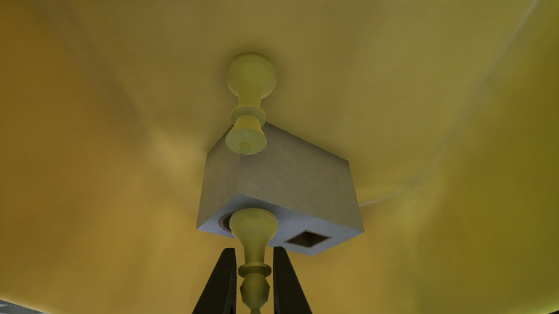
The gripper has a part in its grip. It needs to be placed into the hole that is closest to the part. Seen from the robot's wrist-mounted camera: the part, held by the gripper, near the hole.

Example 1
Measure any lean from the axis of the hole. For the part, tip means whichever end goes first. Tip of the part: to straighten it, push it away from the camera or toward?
Toward

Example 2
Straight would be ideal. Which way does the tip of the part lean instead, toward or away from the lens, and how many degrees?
Away from the lens, 7°

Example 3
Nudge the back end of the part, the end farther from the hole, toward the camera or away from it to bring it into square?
Away from it

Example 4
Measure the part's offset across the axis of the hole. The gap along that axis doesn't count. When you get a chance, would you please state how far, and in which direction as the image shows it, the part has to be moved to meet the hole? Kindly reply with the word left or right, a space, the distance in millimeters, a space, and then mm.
left 2.1 mm

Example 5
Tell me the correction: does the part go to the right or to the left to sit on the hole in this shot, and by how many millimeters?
To the left, 2.1 millimeters

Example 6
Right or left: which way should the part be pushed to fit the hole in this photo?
It should be pushed to the left.

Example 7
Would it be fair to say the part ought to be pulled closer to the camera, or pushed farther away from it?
pushed
